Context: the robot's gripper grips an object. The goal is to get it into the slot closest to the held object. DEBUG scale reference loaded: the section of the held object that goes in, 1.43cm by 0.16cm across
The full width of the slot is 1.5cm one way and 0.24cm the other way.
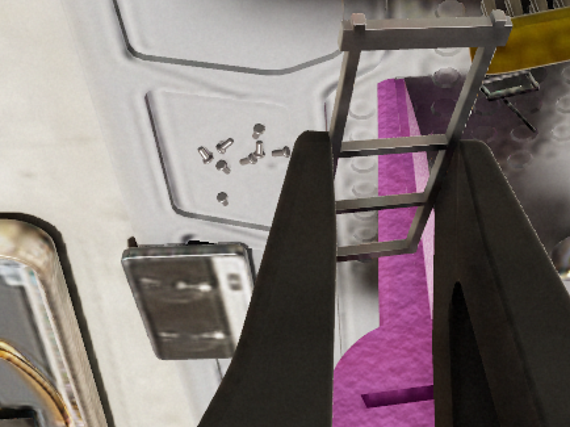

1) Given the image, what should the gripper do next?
Tilt the object's rear end 20.2° to the left and 10.0° further from the camera, pivoting on its leading end. Twist it 9.3° clockwise, as seen from its rear end. Move the object 1.4 mm to the left and 1.7 mm nearer to the camera. Then push it straight in.
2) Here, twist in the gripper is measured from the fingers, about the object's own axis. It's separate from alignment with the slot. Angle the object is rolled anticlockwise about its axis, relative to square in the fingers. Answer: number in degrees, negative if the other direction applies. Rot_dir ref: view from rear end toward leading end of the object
9.4
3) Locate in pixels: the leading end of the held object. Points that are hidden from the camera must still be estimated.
[359, 257]
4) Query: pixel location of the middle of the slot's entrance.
[409, 395]
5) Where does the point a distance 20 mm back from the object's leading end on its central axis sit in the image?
[387, 161]
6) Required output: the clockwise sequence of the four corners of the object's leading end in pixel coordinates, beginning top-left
[303, 256], [412, 247], [415, 258], [305, 267]
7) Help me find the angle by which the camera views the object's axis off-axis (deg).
33.3°
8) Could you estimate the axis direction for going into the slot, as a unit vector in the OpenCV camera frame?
[0.24, 0.64, 0.73]
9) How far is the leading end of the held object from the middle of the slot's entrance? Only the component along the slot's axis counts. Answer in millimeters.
34.1 mm
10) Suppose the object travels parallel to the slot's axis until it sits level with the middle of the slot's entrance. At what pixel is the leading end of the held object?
[413, 382]
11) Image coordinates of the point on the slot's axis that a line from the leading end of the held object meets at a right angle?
[353, 271]
